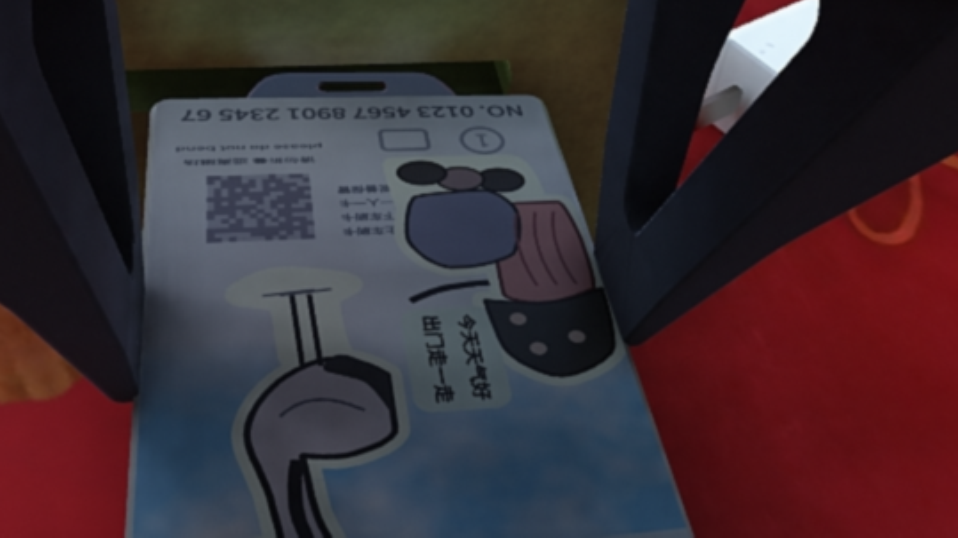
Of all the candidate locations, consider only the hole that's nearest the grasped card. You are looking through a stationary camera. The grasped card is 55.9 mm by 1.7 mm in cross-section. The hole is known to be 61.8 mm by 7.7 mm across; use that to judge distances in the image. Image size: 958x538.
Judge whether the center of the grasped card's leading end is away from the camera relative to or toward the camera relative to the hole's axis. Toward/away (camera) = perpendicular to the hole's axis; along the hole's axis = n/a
Toward
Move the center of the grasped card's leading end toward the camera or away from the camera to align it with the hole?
Away
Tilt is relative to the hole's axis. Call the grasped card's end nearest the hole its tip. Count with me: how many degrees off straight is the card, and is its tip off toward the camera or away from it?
4 degrees, away from the camera.
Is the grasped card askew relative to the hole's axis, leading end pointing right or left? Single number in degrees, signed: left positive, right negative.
-1
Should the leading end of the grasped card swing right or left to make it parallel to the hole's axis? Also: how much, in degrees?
Left, 1°
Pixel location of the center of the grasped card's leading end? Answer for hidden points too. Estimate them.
x=350, y=74
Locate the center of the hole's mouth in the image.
x=309, y=85
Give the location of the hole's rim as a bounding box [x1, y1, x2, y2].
[86, 60, 514, 112]
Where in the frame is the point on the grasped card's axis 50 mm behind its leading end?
x=386, y=315
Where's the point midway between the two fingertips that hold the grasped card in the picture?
x=385, y=328
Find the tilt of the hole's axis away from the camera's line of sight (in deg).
39°
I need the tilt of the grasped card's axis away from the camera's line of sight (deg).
35°
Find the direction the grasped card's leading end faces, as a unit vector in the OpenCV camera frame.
[-0.20, -0.66, 0.72]
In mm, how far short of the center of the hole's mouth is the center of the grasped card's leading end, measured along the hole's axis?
1.1 mm
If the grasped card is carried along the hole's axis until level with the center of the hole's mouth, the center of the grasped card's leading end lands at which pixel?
x=349, y=69
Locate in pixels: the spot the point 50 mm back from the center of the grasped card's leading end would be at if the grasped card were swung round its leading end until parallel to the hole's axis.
x=392, y=333
